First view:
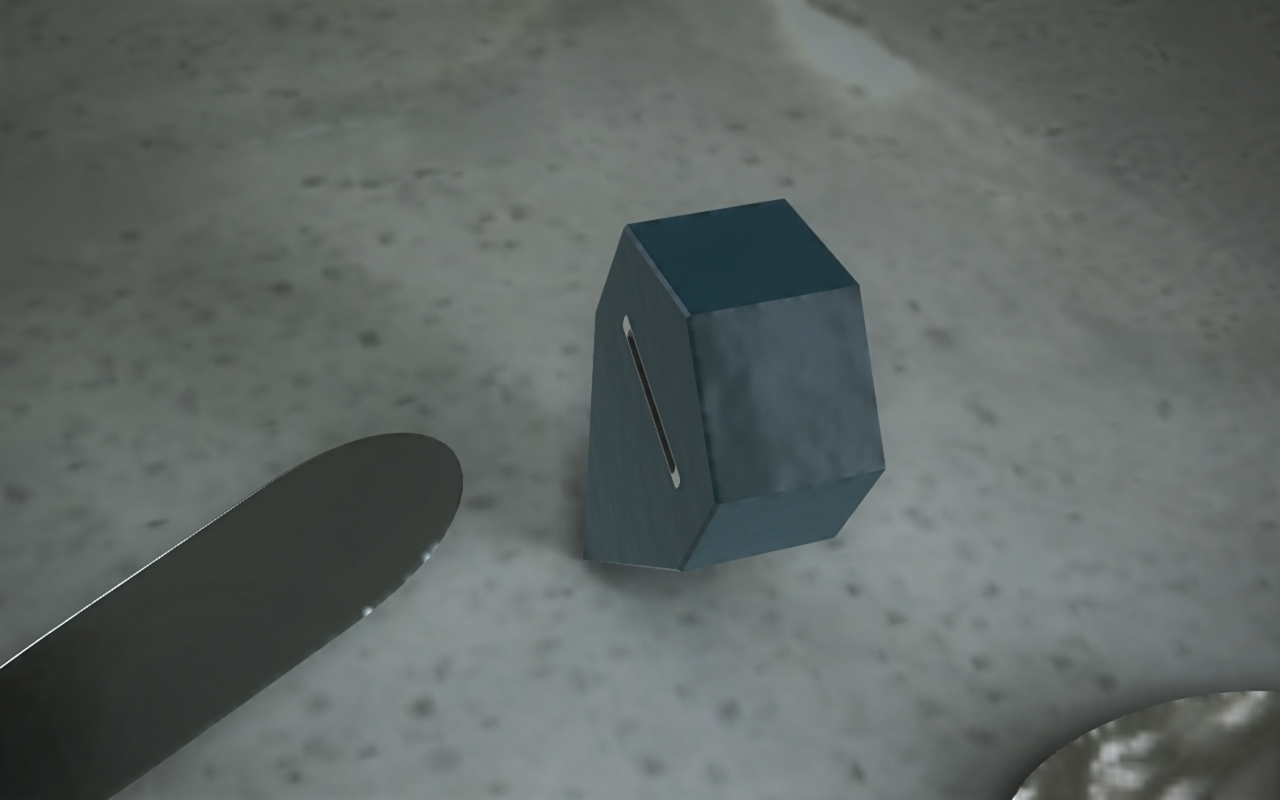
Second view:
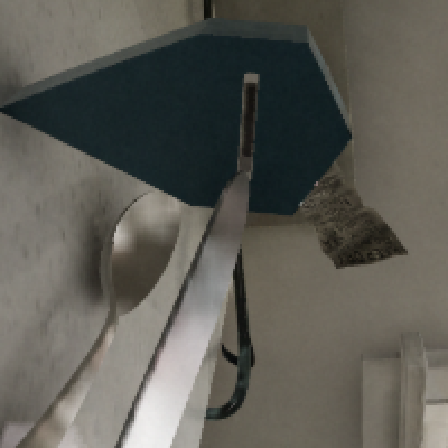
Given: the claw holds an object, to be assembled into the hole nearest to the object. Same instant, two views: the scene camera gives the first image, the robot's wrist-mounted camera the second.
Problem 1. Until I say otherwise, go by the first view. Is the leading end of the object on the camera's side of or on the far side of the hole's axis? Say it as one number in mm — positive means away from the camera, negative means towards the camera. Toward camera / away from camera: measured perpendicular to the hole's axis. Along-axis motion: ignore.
-3

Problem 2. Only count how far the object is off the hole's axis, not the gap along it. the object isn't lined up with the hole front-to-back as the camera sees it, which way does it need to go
back, away from the camera

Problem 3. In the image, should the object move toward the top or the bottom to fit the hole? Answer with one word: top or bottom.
top

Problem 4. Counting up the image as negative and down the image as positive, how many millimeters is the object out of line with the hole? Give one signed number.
+2 mm

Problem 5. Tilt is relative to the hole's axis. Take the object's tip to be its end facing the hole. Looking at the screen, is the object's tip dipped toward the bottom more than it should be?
No

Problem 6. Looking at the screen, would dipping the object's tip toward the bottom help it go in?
Yes

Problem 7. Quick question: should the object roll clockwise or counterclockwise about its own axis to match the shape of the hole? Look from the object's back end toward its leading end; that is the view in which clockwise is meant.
Clockwise
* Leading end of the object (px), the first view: (453, 452)
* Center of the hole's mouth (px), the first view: (650, 400)
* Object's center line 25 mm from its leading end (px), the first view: (298, 559)
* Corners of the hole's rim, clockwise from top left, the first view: (630, 327), (676, 467), (671, 476), (626, 336)
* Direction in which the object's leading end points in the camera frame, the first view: [0.79, -0.56, 0.26]
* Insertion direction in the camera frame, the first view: [0.94, -0.18, 0.28]
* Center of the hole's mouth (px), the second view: (247, 128)
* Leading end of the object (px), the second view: (247, 183)
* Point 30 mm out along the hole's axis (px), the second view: (238, 170)
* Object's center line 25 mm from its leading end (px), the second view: (214, 270)
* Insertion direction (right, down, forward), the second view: [0.20, -0.46, 0.86]
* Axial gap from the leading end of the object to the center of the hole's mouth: 30 mm
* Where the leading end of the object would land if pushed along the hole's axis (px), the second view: (255, 139)
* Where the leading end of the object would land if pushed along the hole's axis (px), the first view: (659, 412)
